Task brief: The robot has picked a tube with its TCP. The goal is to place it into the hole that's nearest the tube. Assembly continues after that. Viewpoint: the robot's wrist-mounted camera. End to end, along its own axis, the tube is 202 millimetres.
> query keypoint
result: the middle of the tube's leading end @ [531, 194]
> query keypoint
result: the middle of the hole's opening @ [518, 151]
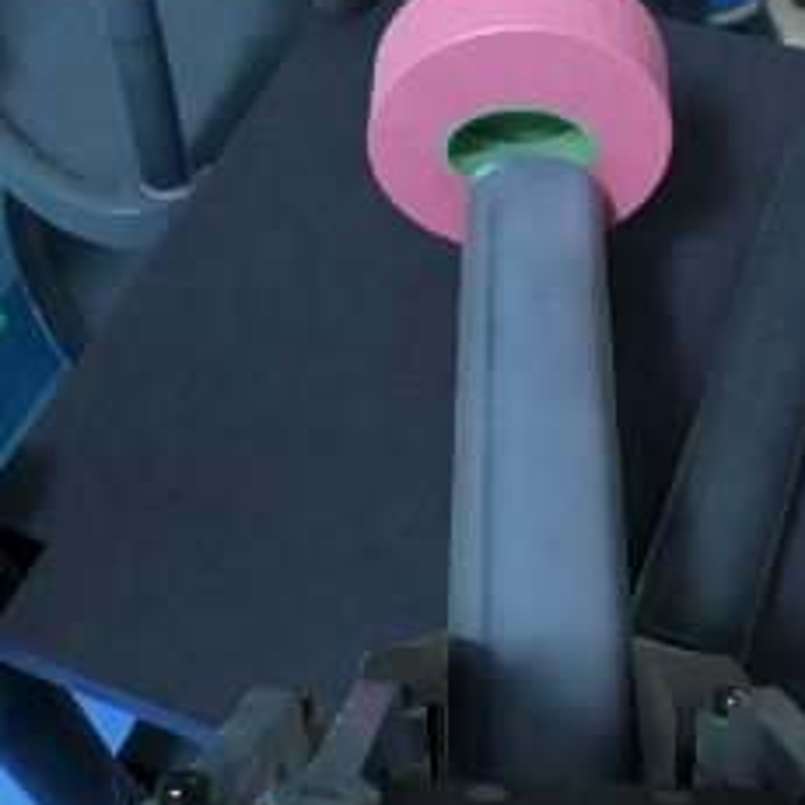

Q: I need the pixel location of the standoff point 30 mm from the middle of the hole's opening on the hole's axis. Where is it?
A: [517, 242]
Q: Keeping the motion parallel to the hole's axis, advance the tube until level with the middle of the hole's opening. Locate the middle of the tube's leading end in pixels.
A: [531, 181]
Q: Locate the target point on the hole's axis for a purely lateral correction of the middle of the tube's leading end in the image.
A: [518, 164]
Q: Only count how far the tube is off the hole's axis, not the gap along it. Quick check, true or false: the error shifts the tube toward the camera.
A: False
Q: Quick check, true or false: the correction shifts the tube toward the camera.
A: True
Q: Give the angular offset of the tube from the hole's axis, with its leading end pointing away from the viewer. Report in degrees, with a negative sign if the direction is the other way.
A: +9
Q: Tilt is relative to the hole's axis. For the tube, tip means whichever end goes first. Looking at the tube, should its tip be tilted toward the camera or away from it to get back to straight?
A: toward
